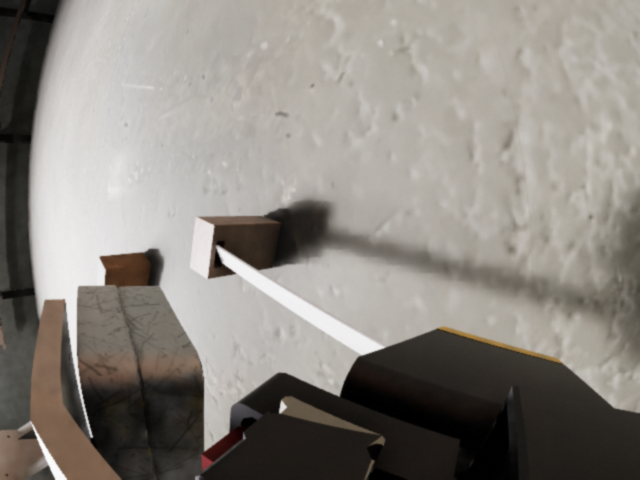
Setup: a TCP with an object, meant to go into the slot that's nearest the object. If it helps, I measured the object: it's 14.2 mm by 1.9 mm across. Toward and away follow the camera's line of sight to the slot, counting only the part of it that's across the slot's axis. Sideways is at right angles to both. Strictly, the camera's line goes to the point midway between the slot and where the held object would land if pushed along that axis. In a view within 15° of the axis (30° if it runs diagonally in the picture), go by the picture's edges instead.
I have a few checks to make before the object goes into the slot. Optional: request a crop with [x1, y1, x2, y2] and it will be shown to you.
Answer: [180, 220, 280, 320]
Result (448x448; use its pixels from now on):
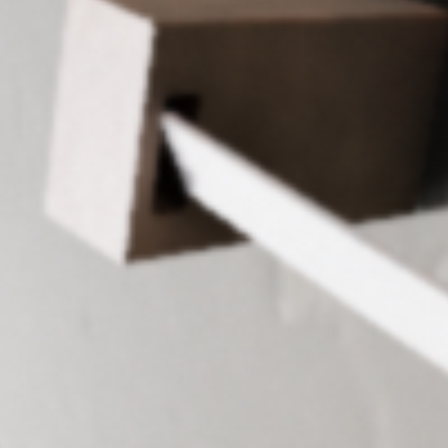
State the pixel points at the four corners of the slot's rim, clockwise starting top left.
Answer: x=165, y=96, x=201, y=93, x=185, y=211, x=150, y=216
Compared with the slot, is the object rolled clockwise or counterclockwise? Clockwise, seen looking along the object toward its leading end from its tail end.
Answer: Counterclockwise
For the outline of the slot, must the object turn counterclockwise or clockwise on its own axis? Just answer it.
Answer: Clockwise
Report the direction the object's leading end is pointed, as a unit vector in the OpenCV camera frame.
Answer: [-0.68, -0.27, 0.68]
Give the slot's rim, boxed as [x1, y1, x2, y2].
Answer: [150, 93, 201, 216]
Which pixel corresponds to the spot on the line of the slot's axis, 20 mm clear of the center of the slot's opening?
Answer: x=257, y=200
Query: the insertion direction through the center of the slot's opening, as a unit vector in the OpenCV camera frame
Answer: [-0.79, -0.29, 0.54]
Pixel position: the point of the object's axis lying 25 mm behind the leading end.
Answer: x=260, y=207
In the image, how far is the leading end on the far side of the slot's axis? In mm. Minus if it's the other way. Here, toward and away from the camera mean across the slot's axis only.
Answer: -0.4
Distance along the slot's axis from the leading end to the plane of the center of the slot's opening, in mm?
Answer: 0.9 mm
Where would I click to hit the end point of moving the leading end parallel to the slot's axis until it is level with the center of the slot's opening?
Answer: x=175, y=150
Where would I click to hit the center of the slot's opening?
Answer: x=175, y=155
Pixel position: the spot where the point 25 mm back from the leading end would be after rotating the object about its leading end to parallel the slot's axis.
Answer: x=284, y=210
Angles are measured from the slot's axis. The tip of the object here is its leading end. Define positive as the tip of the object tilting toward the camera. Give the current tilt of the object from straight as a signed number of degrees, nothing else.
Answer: -10
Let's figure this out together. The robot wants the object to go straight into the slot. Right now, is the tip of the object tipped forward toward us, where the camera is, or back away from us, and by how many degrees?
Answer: Back away from us, 10 degrees.
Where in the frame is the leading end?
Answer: x=179, y=152
